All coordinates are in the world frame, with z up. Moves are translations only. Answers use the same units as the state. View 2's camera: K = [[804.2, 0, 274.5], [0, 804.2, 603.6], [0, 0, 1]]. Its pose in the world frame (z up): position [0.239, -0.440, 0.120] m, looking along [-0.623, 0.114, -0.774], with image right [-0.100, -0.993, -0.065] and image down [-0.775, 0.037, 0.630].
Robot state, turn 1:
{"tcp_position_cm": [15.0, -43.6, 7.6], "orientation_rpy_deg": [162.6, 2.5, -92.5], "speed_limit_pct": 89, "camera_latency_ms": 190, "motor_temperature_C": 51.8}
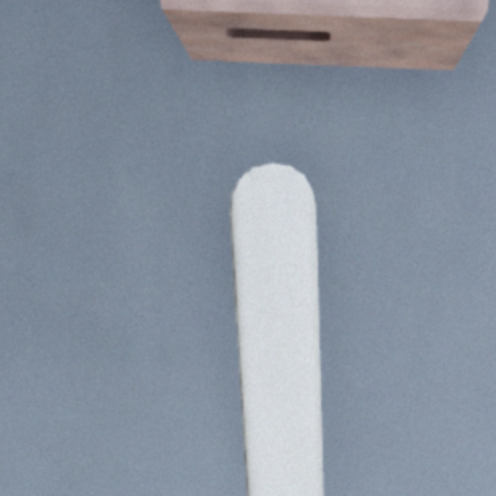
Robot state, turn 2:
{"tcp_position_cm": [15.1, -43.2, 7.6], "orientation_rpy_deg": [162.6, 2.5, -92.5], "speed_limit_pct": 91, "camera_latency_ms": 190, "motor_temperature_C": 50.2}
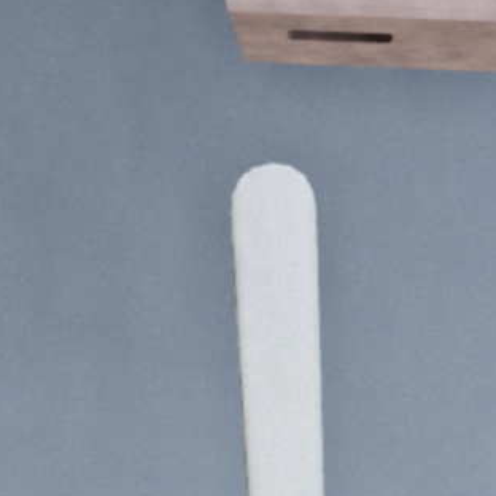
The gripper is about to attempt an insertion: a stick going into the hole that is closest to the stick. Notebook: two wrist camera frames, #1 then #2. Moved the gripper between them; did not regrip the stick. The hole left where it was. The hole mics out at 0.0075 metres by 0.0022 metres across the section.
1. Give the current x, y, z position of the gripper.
[15.1, -43.2, 7.6]
